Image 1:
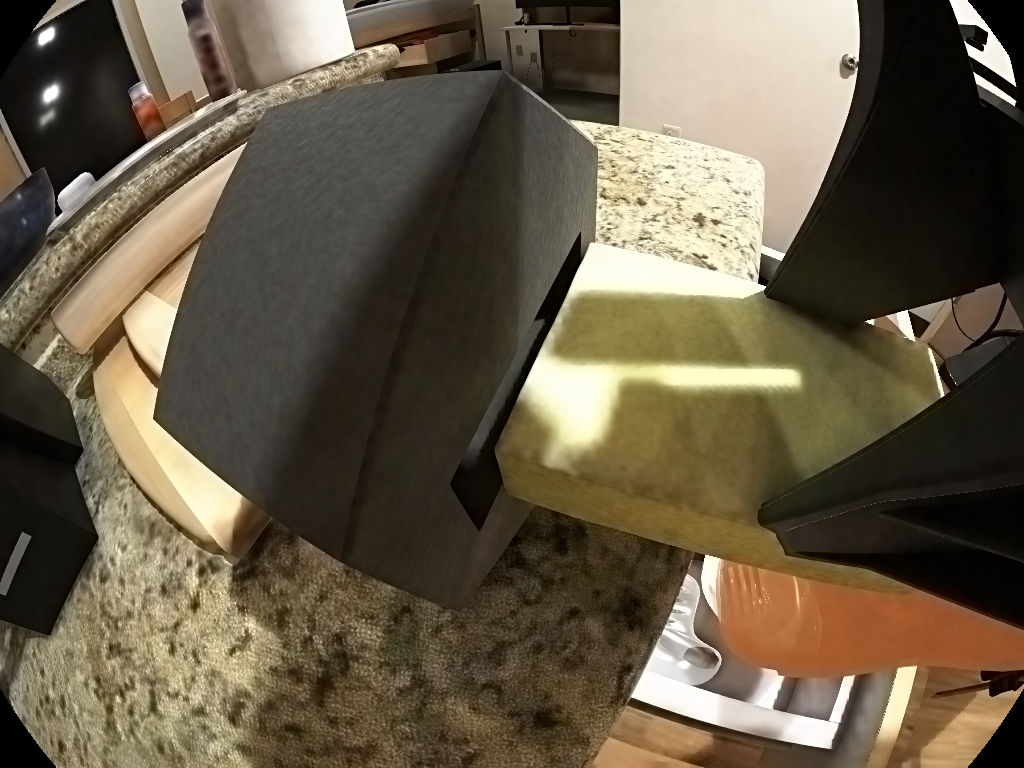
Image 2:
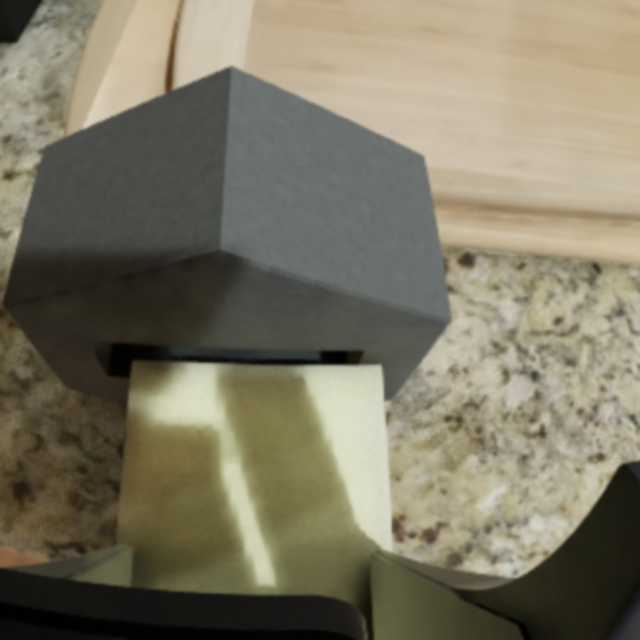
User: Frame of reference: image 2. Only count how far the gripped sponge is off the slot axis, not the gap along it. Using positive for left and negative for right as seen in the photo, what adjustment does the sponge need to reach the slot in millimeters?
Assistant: +9 mm
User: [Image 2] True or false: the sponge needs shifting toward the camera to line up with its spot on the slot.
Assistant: True
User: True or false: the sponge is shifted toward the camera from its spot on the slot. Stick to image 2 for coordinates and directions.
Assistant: False
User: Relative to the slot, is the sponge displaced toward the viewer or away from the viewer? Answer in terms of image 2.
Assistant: Away from the viewer
